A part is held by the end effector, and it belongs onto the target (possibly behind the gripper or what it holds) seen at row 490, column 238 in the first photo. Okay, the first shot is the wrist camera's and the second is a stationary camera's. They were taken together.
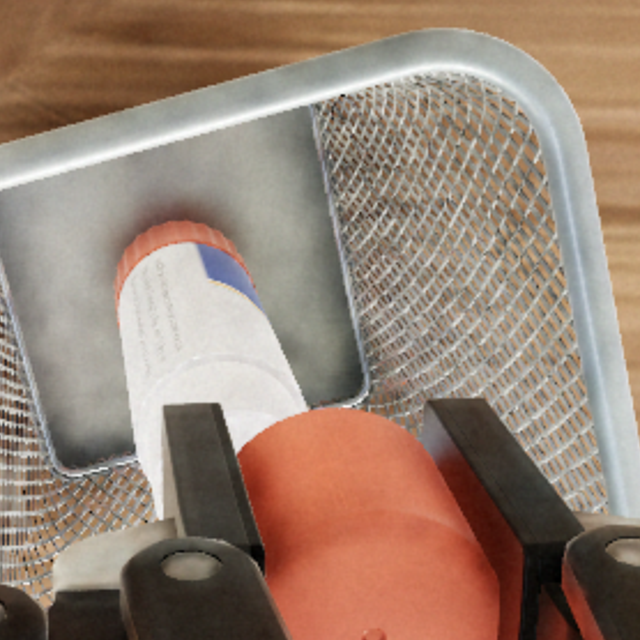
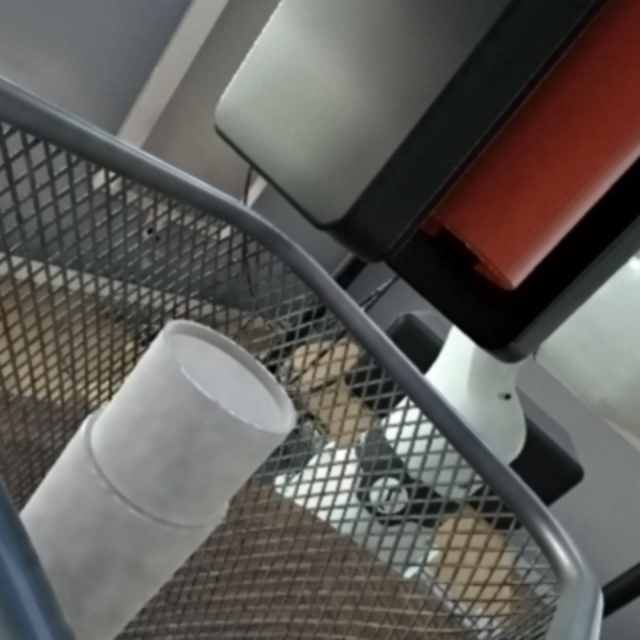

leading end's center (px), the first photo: (328, 516)
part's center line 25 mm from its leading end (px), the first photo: (372, 634)
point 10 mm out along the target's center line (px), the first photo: (247, 522)
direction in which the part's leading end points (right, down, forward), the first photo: [-0.04, -0.31, 0.95]
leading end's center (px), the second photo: (406, 206)
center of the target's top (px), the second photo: (233, 373)
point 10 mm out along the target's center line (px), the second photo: (277, 319)
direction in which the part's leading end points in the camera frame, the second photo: [-0.60, 0.72, 0.35]
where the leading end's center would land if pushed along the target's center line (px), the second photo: (230, 416)
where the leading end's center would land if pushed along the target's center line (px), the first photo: (287, 417)
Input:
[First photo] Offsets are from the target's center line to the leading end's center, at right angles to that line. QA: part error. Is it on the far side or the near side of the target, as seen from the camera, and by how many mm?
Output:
Near side, 7.7 mm
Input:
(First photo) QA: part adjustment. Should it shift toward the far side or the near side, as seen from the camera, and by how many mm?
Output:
Far side, 7.7 mm
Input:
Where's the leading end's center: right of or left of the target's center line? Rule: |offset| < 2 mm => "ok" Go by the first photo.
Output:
right
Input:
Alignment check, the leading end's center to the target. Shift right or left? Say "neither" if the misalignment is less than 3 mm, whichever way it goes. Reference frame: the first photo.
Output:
left
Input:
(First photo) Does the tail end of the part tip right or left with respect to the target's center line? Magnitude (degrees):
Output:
left, 1 degree
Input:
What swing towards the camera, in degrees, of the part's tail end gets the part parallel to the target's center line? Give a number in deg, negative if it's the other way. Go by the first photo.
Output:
+1
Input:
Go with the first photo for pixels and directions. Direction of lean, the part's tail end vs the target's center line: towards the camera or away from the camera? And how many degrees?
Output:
away, 1 degree
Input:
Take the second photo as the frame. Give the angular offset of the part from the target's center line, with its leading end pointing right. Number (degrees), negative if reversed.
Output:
+1
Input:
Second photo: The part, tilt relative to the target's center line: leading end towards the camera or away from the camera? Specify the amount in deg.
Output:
towards, 1 degree
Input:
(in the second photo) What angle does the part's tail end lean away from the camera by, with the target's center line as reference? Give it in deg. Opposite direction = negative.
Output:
+1
